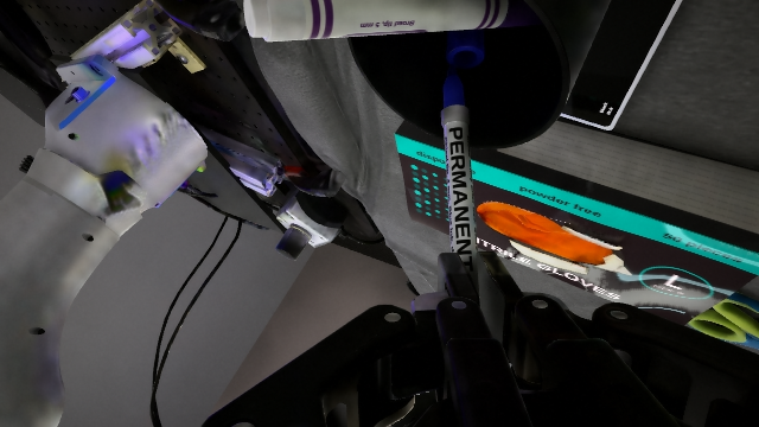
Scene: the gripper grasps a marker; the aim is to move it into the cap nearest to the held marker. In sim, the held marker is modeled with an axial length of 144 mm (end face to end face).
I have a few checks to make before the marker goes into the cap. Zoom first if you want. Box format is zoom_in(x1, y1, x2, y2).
zoom_in(380, 40, 500, 160)
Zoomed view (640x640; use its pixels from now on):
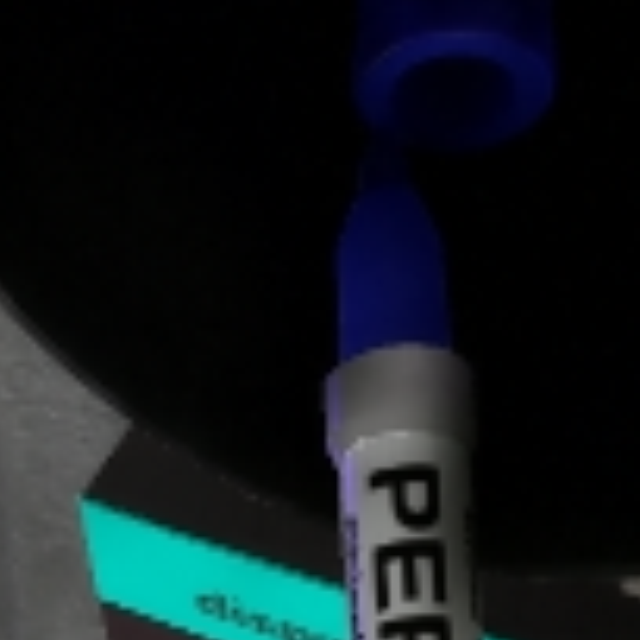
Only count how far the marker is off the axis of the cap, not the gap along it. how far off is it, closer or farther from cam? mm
farther, 2.0 mm
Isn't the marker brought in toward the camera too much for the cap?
No
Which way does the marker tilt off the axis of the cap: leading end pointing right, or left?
left
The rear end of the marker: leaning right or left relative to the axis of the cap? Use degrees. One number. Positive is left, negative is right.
-4
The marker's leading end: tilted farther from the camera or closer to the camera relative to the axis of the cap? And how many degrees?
0°
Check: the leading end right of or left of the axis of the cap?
left
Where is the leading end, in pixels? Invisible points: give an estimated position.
[380, 132]
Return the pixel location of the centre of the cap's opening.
[453, 95]
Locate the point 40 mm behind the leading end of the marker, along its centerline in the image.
[411, 584]
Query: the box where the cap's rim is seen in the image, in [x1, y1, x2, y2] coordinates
[393, 57, 513, 131]
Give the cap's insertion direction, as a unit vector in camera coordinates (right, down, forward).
[0.06, -0.95, 0.29]
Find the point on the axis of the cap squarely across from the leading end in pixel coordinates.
[453, 113]
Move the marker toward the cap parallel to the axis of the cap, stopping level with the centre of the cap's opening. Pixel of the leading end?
[381, 113]
